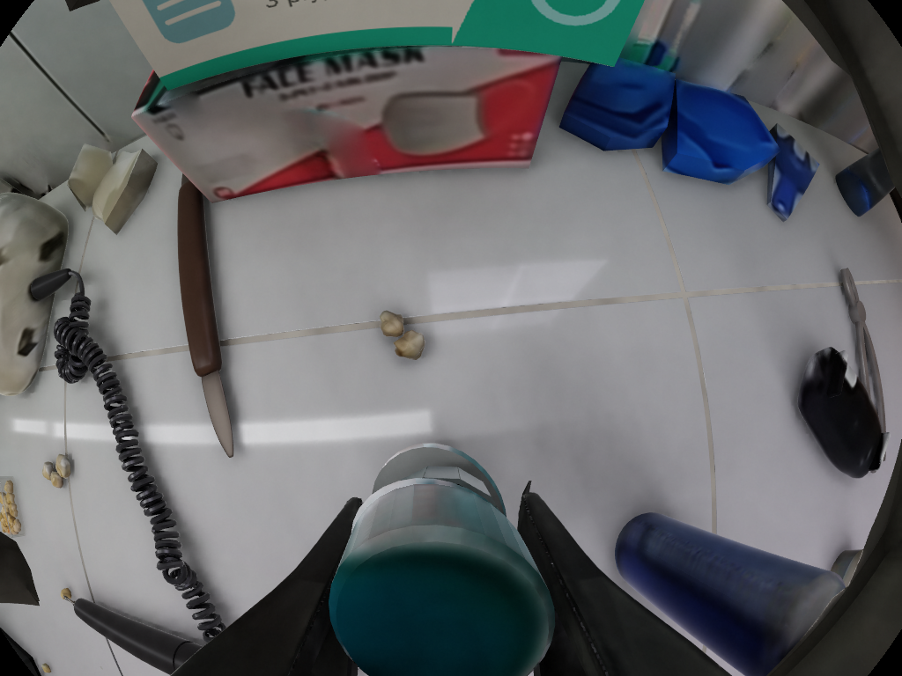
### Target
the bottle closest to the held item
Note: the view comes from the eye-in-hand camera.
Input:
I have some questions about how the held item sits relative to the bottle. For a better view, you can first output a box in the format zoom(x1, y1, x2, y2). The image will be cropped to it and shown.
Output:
zoom(280, 366, 590, 676)
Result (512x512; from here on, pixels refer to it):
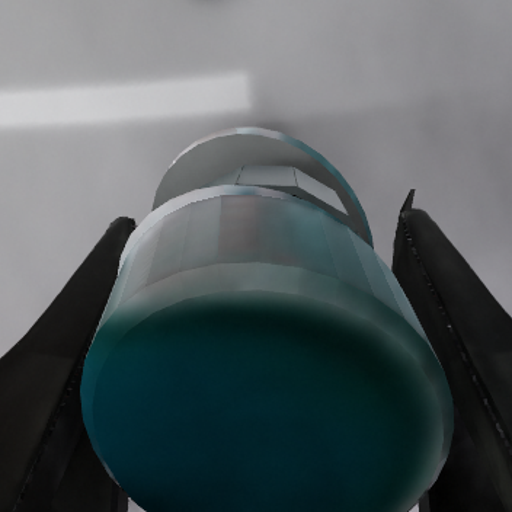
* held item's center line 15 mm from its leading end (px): (253, 404)
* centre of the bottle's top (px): (263, 291)
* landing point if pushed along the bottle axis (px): (260, 322)
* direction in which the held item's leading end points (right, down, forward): [0.01, 0.05, 1.00]
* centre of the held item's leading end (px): (259, 334)
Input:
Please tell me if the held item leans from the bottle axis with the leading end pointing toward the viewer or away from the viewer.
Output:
toward
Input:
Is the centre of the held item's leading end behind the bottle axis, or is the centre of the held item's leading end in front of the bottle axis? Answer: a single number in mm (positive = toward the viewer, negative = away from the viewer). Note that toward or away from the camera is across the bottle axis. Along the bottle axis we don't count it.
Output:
-4.7
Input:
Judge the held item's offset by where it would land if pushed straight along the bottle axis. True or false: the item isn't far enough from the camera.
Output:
False
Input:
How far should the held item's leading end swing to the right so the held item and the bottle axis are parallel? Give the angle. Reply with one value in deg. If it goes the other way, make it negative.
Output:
0
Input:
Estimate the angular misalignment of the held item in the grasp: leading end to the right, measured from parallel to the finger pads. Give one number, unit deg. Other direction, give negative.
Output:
2
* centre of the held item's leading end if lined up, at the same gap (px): (262, 302)
